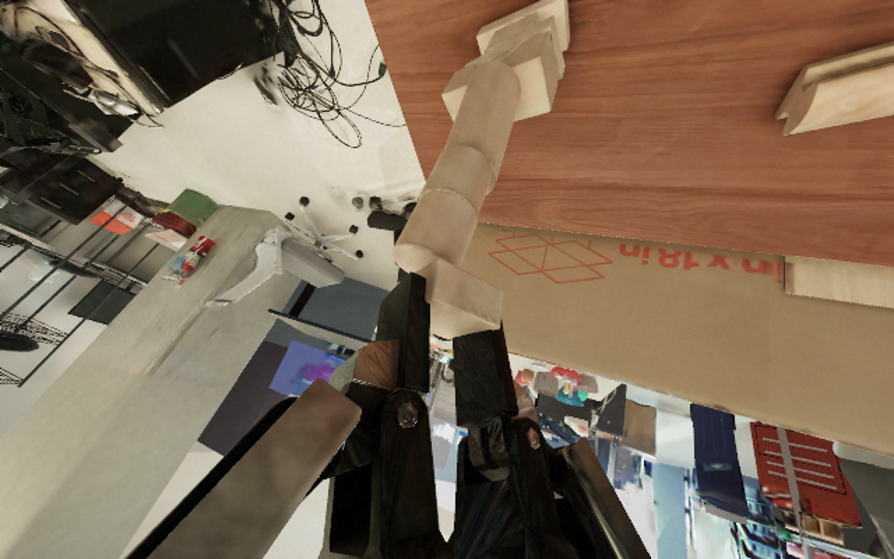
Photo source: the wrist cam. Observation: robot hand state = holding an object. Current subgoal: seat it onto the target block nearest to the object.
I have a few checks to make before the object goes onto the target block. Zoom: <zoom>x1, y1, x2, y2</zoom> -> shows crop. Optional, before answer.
<zoom>330, 130, 600, 400</zoom>
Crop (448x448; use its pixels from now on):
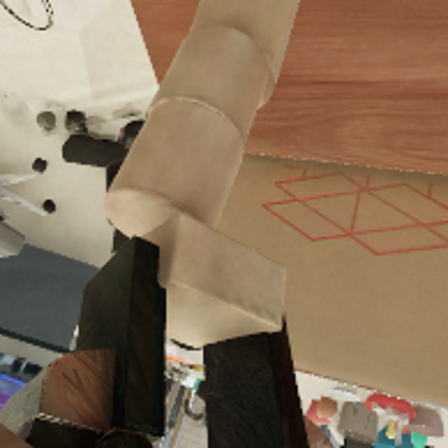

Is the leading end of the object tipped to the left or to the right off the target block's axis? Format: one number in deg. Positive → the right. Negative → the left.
-9

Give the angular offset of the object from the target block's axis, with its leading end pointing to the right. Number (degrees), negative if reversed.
-9

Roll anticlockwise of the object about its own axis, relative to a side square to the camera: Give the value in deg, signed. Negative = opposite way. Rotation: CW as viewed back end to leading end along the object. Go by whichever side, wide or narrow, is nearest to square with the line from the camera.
-33

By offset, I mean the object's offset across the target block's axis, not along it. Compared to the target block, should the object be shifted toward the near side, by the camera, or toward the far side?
Toward the far side, 8.2 mm.

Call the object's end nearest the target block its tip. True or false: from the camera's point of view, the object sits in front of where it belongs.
True

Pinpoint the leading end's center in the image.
(195, 259)

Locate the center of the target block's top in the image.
(155, 226)

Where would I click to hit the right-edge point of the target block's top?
(208, 248)

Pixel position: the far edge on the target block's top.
(148, 249)

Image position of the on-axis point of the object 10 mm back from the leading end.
(188, 299)

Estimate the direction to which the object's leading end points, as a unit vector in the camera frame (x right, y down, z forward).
[0.16, -0.87, 0.46]

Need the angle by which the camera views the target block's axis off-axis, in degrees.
63°

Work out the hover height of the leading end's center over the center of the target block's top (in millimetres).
7.9 mm

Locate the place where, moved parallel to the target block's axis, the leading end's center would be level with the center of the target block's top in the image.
(206, 231)
